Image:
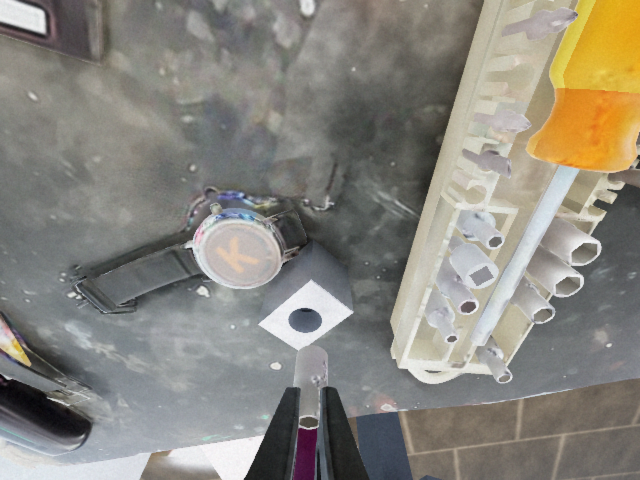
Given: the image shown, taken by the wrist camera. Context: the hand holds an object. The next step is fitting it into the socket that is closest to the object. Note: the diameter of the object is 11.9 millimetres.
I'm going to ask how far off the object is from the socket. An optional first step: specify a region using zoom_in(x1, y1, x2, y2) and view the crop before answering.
zoom_in(210, 270, 390, 450)
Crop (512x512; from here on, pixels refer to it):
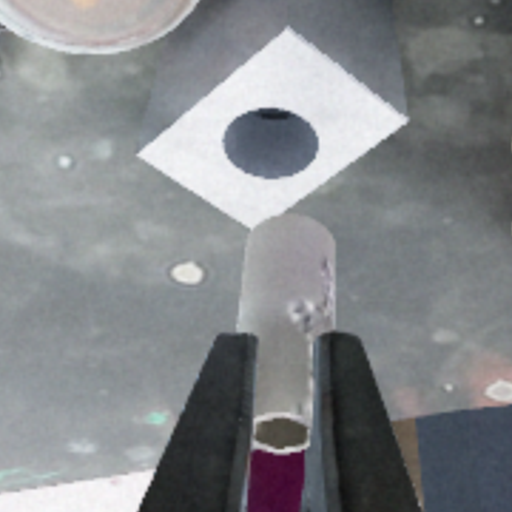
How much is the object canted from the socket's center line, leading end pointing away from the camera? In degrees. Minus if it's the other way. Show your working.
If it were straight, the object would be seen about 51° from end-on
It's seen about 51° from end-on
Its back end leans 51 - 51 = 0°
=> 0
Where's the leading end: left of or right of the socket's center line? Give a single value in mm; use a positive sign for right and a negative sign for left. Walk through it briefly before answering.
Leading end at (290, 242), socket at (270, 144)
Gap along the axis ≈ 16.0 mm
Pushed straight in, it lands at (293, 154)
Its miss has a component of 23.9 px right
Scale that way ≈ 6.52 px/mm
Offset = 23.9 / 6.52 = 3.7 mm
=> 3.7
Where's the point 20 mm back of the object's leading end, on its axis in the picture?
(283, 388)
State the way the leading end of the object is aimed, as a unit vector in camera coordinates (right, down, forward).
[0.02, -0.48, 0.88]
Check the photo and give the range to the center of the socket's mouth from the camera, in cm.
12.8 cm
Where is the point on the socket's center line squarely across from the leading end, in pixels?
(264, 231)
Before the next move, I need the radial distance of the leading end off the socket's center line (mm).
4.2 mm
